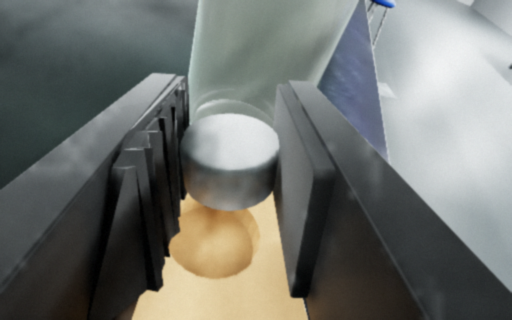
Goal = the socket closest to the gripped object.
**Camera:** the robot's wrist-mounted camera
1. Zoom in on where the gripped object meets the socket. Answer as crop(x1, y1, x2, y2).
crop(80, 50, 350, 320)
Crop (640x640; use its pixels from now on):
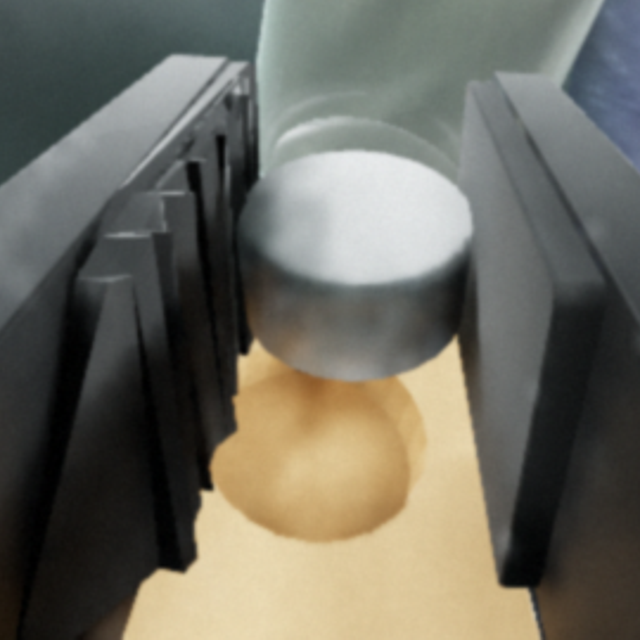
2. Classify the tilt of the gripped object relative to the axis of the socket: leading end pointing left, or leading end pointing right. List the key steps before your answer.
Leading end at [355, 305]
10 mm back along its center line: [357, 236]
If it were straight, that would be at [376, 245]
The difference has a component of 21.1 px left
At about 9.37 px/mm, that's 21.1 / 9.37 = 2.3 mm
Its upper end leans asin(2.3 / 10) = 13° that way, so its leading end points right
Answer: right
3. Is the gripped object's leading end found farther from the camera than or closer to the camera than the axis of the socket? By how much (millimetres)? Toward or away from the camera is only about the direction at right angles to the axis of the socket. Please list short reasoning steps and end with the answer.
Leading end at [355, 305], socket at [319, 429]
Gap along the axis ≈ 20.4 mm
Pushed straight in, it lands at [322, 402]
Its miss has a component of 26.9 px farther from the camera
Scale that way ≈ 6.43 px/mm
Offset = 26.9 / 6.43 = 4.2 mm
Answer: 4.2 mm farther
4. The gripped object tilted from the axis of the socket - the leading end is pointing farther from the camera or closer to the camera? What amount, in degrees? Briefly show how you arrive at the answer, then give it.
Leading end at [355, 305]
10 mm back along its center line: [357, 236]
If it were straight, that would be at [376, 245]
The difference has a component of 4.0 px farther from the camera
At about 6.24 px/mm, that's 4.0 / 6.24 = 0.6 mm
Its upper end leans asin(0.6 / 10) = 3° that way, so its leading end points closer to the camera
Answer: 3° closer
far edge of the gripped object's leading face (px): [379, 243]
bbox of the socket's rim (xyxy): [201, 339, 427, 542]
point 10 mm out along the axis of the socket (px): [334, 386]
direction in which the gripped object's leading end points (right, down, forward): [-0.07, 0.78, 0.62]
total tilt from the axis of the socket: 14°
